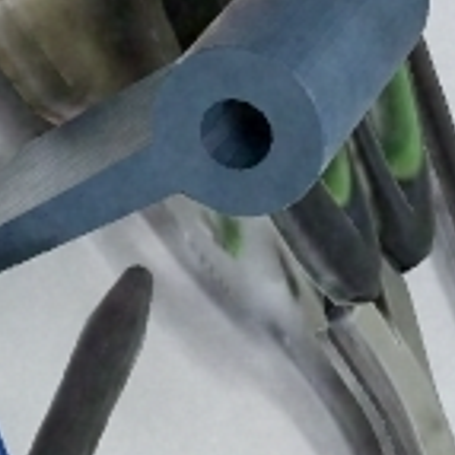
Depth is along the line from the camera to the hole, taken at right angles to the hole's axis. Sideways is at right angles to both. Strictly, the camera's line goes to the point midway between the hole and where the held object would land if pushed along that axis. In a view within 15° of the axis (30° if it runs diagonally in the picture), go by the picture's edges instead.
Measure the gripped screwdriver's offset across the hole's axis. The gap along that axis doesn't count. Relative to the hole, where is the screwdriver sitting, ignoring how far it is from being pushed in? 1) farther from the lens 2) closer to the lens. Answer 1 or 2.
1

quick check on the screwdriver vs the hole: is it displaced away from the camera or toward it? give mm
away from the camera, 9.8 mm

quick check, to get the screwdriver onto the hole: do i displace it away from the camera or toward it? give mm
toward the camera, 9.8 mm

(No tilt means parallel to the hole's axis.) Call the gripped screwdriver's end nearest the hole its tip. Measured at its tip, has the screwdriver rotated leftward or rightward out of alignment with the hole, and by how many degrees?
Leftward, 7°
